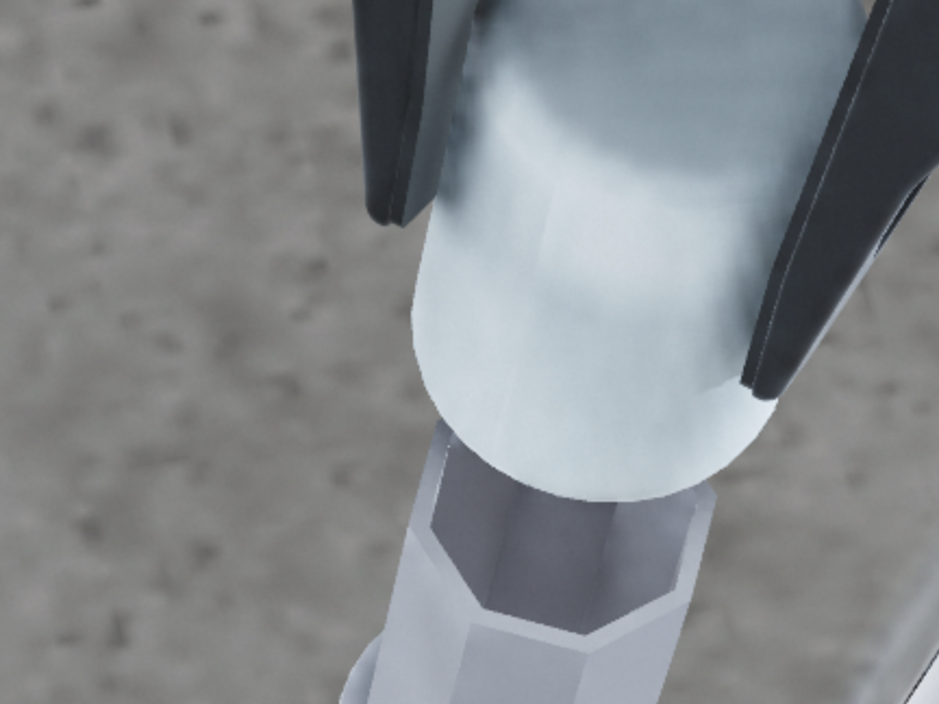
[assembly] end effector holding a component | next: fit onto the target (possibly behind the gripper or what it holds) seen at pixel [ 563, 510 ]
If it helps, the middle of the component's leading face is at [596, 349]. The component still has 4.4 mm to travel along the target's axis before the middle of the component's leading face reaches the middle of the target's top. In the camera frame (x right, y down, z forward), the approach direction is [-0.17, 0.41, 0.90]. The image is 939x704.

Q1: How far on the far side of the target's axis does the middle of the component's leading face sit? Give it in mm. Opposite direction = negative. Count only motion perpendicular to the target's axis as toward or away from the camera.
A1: 12.4
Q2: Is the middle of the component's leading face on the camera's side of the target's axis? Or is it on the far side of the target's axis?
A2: Far side
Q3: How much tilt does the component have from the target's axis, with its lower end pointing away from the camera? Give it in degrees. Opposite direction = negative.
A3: -4
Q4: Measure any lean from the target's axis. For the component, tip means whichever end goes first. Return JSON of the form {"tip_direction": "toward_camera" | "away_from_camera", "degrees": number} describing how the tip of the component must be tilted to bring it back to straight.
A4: {"tip_direction": "away_from_camera", "degrees": 4}
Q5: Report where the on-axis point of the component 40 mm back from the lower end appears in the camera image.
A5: [667, 76]
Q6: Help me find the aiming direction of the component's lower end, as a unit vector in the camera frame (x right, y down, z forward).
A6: [-0.18, 0.47, 0.86]
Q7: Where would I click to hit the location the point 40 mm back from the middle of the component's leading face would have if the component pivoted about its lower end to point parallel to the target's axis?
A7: [662, 109]
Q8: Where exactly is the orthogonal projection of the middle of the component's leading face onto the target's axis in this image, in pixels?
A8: [570, 487]
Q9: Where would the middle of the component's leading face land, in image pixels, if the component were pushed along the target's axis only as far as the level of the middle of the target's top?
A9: [589, 373]
